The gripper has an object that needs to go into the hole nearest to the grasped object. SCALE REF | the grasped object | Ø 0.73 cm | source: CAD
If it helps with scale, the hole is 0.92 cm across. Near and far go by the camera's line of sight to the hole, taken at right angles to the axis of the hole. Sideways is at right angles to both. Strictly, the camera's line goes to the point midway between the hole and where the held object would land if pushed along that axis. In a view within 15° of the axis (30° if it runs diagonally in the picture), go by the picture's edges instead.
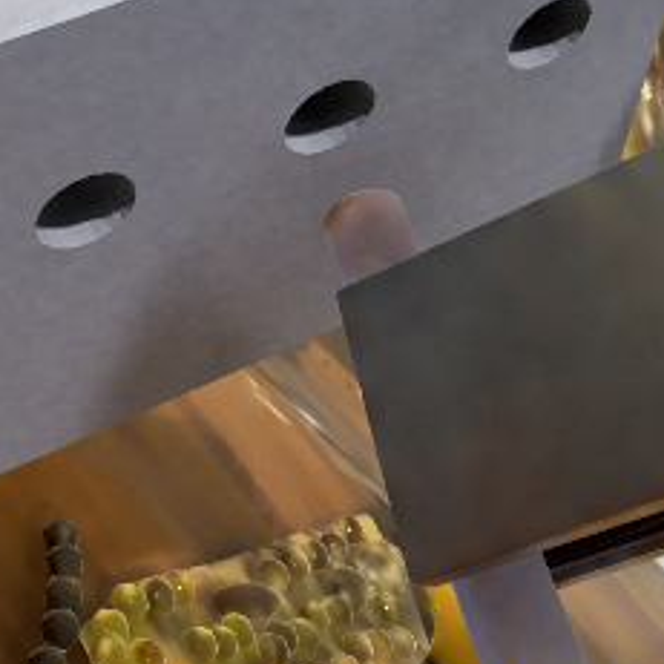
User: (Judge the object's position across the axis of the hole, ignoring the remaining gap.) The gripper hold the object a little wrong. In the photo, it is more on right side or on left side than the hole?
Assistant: Left side

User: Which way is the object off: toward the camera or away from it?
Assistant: Away from the camera, 4.2 mm.

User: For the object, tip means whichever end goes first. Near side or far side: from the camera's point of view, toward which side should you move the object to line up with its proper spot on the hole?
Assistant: Near side

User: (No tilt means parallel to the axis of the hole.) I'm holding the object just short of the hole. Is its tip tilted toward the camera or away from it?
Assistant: Toward the camera.

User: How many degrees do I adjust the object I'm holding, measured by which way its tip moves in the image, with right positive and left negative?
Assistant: -12°

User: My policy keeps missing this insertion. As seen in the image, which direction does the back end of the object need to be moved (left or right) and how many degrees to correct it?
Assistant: Right, 12 degrees

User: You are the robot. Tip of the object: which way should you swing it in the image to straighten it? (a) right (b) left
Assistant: b
